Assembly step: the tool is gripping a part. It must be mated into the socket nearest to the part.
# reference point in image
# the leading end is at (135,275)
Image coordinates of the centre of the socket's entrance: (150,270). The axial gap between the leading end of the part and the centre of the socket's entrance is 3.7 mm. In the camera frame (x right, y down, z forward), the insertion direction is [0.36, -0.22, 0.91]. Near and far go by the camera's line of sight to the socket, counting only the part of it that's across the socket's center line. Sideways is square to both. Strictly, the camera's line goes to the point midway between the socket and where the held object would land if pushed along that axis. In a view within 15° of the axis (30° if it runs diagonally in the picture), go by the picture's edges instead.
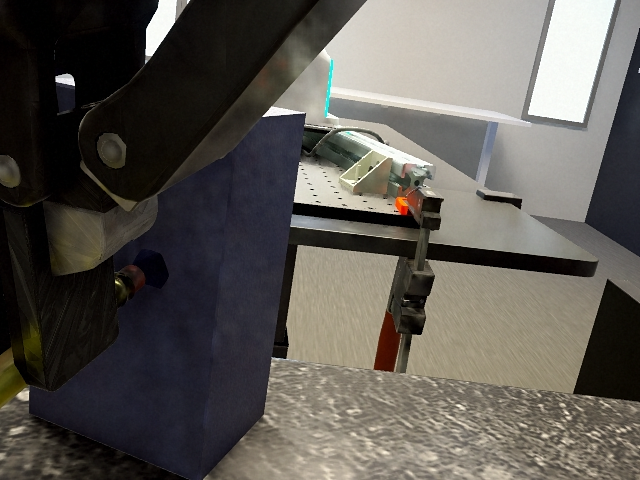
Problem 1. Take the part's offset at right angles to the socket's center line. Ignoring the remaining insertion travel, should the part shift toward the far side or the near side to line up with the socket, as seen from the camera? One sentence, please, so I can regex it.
It should shift toward the near side.
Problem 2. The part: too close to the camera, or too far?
Too far
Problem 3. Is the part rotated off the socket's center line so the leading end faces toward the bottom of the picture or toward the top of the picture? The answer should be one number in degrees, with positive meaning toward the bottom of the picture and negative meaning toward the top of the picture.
-10.7
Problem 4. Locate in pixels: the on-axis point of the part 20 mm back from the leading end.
(80,318)
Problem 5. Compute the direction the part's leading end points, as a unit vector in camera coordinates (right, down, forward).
[0.33, -0.40, 0.86]
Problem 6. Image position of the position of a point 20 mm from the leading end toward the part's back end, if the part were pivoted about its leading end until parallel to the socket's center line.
(75,301)
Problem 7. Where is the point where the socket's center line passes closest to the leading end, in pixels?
(140,274)
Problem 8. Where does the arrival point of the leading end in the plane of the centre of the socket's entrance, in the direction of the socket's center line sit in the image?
(145,271)
